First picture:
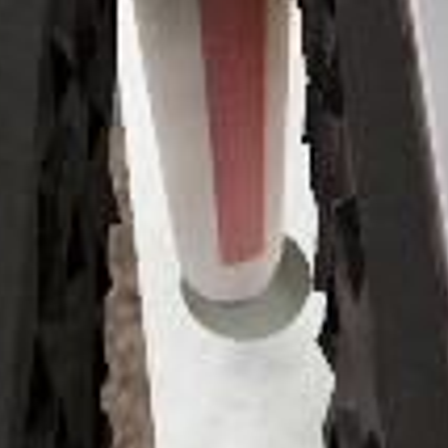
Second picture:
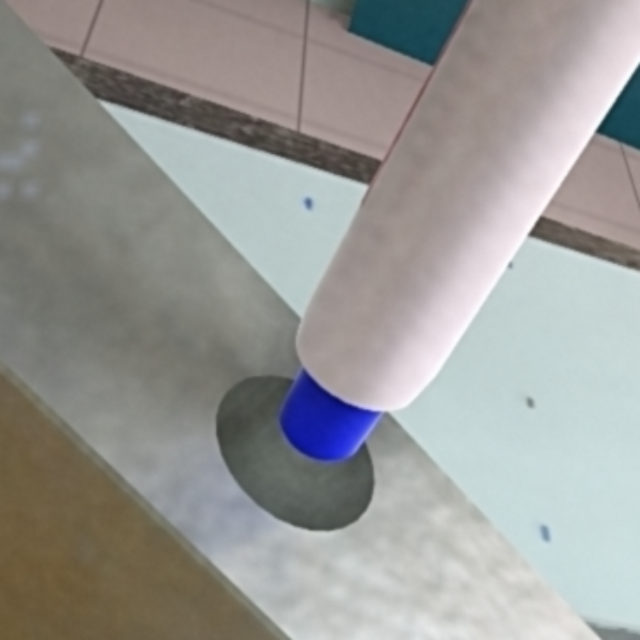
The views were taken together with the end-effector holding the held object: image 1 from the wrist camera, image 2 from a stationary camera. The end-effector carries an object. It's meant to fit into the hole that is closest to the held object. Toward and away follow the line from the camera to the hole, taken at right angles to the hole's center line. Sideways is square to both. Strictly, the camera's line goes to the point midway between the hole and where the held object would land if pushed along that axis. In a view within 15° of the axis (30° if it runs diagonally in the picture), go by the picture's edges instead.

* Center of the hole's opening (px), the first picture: [246, 280]
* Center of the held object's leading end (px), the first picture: [231, 278]
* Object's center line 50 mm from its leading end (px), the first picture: [218, 76]
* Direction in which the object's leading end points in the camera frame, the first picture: [-0.05, 0.52, 0.85]
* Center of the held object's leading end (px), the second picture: [316, 434]
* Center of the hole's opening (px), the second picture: [299, 451]
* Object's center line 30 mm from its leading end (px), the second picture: [488, 144]
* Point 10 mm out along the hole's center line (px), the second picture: [372, 391]
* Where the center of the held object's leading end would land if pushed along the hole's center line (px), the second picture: [308, 440]
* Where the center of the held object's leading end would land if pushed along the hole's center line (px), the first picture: [231, 283]
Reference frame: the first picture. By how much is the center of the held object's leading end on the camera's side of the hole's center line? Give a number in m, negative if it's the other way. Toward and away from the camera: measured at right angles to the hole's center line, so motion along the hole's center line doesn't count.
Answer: 0.000
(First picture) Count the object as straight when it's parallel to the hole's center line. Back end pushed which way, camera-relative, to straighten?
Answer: Away from the camera.
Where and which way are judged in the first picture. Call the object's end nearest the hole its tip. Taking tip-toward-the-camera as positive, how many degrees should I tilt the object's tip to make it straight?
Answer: 14 degrees
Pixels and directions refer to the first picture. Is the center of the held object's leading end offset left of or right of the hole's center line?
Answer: Left
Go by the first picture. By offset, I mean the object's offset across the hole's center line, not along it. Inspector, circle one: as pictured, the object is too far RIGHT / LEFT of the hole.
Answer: Left
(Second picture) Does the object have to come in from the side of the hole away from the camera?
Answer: Yes
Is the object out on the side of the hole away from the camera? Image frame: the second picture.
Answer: Yes
